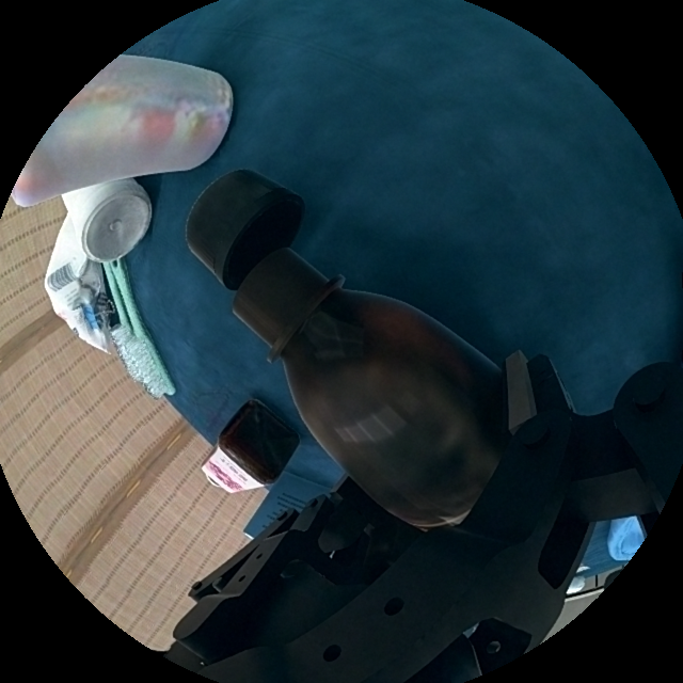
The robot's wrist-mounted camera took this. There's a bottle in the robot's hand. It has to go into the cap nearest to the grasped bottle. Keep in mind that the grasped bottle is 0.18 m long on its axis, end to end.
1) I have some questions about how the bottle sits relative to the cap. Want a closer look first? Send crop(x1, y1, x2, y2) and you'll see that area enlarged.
crop(180, 120, 520, 460)
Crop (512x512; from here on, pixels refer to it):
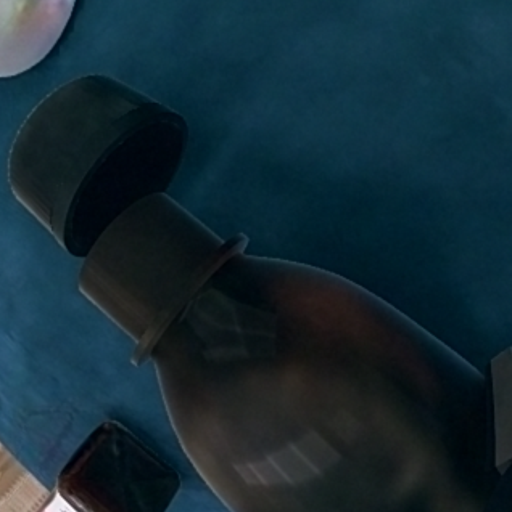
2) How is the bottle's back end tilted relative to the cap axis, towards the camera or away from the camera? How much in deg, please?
1 deg away
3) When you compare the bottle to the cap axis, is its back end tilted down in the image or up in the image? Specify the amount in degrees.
1 deg down
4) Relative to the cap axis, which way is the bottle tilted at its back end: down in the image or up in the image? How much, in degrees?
1 deg down
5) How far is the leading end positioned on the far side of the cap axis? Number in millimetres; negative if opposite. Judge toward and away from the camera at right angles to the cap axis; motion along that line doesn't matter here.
7.8
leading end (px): (125, 244)
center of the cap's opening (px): (130, 188)
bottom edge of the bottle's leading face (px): (85, 293)
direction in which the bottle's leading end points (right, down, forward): [-0.75, -0.66, -0.05]
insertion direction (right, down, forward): [-0.77, -0.64, -0.04]
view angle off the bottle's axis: 70 deg
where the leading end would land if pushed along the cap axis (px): (113, 234)
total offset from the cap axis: 11.7 mm
